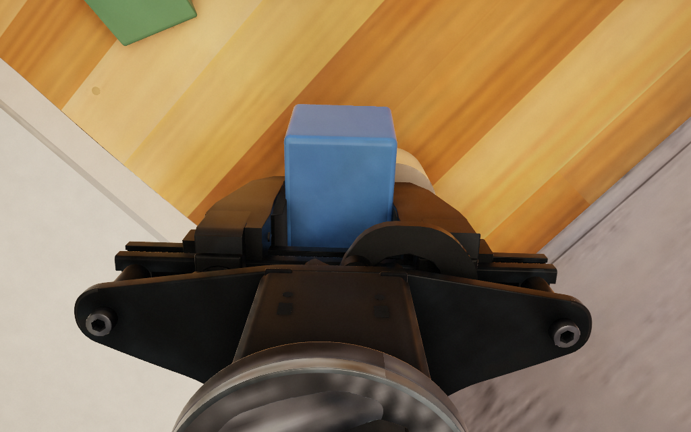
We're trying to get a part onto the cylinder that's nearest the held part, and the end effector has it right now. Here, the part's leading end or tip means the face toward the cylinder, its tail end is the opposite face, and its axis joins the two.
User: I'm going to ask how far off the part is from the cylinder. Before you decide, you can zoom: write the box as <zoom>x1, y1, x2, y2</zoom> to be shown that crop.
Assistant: <zoom>170, 40, 480, 350</zoom>
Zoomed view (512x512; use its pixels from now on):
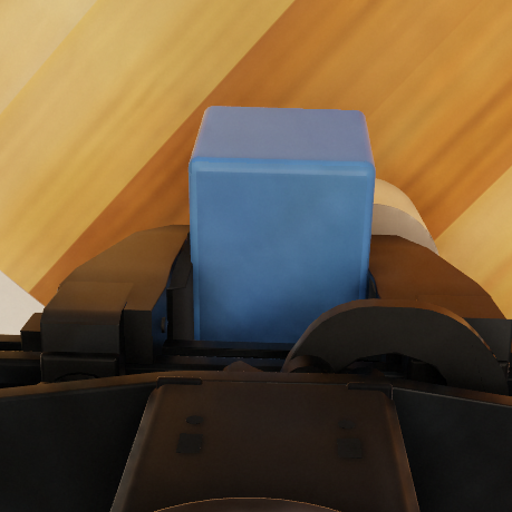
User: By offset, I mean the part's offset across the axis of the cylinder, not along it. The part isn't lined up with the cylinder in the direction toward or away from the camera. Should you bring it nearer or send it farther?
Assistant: Farther
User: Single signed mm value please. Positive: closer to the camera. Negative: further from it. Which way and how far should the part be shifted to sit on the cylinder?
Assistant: -6.1
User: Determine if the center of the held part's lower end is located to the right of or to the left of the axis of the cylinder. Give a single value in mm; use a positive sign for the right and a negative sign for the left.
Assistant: -16.8
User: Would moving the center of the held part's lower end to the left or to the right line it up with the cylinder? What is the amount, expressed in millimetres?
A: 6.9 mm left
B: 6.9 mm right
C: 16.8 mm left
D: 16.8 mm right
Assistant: D
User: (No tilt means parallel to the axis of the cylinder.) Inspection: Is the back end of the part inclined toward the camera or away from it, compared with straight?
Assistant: The back end is inclined 10° away from the camera.
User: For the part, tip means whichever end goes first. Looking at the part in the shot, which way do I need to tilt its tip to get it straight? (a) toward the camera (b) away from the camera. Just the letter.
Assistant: b
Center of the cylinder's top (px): (369, 273)
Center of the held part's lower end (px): (281, 259)
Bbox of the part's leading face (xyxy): [204, 103, 365, 393]
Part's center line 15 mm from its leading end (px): (279, 294)
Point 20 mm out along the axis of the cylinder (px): (376, 304)
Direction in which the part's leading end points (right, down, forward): [0.01, -0.45, 0.89]
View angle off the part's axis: 25°
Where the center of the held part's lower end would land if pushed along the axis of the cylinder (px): (281, 251)
